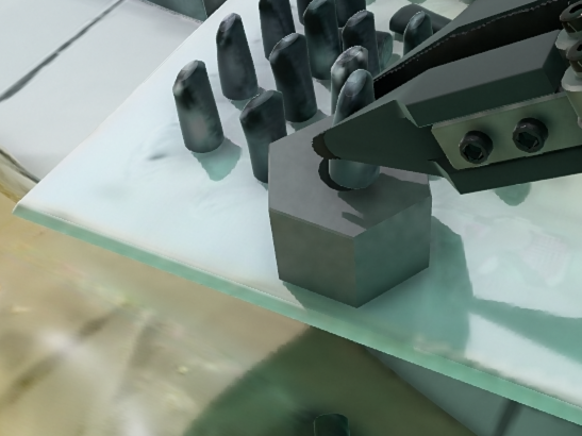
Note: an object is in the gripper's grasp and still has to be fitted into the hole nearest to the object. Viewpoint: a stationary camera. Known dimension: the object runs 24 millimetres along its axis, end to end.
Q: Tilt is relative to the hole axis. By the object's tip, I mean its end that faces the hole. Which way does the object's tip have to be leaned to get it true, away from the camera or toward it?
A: Away
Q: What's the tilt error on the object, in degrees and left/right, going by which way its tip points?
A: 3° left
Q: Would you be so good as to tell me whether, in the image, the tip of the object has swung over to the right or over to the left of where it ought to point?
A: It has swung 3° over to the left.
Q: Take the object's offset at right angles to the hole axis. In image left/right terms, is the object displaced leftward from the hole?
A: No
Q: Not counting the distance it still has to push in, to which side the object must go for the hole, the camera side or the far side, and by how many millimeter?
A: To the far side, 4.0 mm.
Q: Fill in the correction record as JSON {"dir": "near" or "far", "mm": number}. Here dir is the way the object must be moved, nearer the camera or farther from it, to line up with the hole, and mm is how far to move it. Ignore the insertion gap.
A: {"dir": "far", "mm": 4.0}
